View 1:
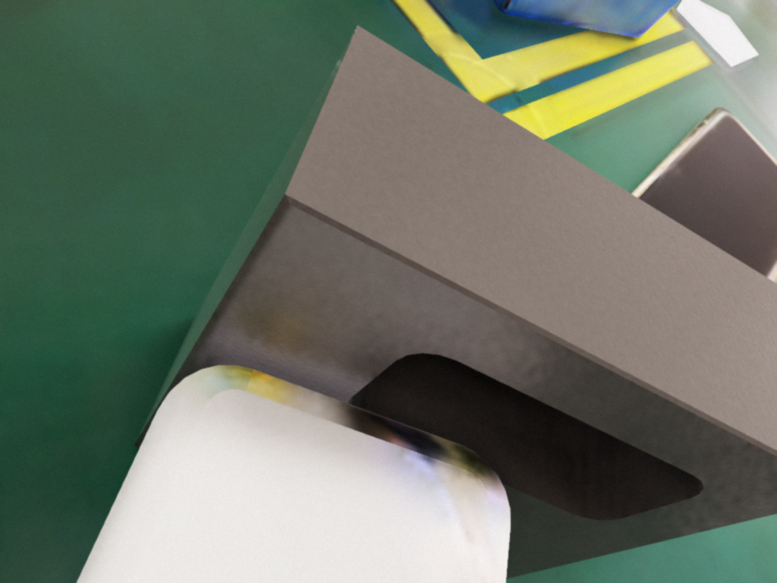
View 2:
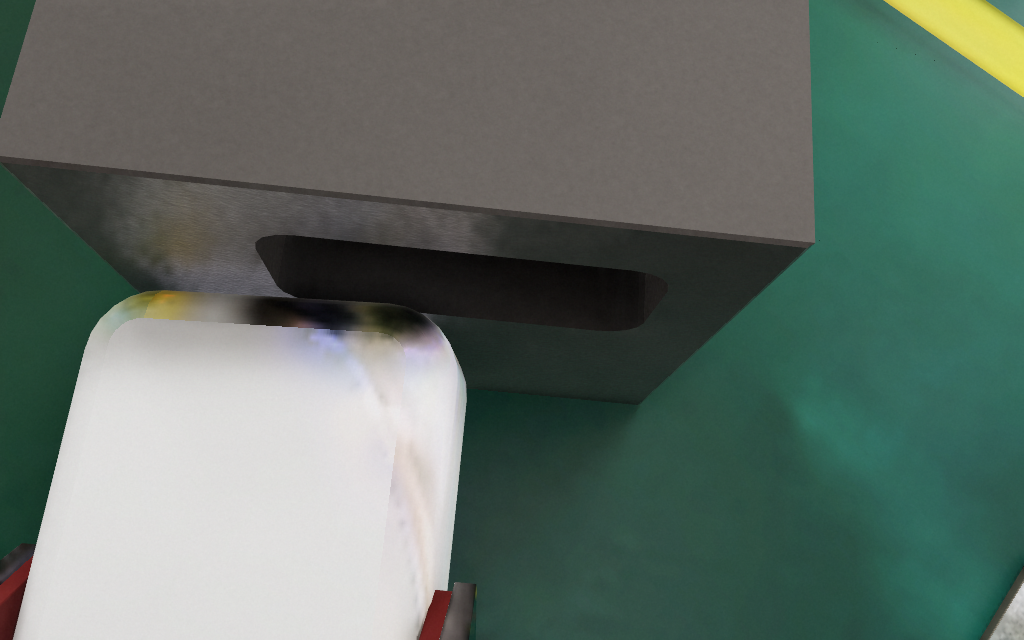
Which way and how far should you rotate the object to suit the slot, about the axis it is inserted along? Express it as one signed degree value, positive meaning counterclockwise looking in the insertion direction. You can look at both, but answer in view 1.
-8°
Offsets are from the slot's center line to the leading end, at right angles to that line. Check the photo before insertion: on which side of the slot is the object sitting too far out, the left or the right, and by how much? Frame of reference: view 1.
The left, 34.2 mm
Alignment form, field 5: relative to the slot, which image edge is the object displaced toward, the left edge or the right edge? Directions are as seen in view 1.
Left edge
